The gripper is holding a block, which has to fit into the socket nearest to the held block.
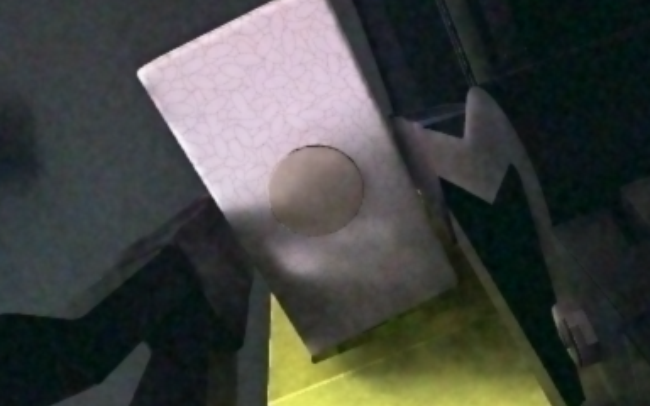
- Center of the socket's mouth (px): (379, 302)
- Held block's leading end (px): (378, 298)
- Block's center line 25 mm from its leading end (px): (331, 212)
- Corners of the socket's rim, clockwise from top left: (308, 301), (440, 246), (463, 304), (311, 365)
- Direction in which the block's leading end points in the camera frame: [0.42, 0.84, 0.35]
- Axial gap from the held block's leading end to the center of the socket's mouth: 0.33 cm
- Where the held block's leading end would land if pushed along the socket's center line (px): (383, 307)
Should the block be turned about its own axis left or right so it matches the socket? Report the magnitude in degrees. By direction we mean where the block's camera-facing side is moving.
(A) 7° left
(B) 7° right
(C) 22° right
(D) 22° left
A
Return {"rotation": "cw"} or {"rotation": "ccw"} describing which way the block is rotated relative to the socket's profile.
{"rotation": "ccw"}
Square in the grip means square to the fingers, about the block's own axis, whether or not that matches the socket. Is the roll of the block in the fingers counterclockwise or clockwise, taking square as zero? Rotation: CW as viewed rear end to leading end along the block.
Counterclockwise
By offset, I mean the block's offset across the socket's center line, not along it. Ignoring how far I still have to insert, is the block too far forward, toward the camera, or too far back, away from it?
It's too far forward.
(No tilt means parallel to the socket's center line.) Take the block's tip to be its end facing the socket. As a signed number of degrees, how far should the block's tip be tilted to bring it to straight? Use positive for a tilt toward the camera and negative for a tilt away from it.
-9°
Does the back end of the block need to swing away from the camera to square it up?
No
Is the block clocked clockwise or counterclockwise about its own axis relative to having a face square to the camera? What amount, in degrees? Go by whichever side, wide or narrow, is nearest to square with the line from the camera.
4° clockwise
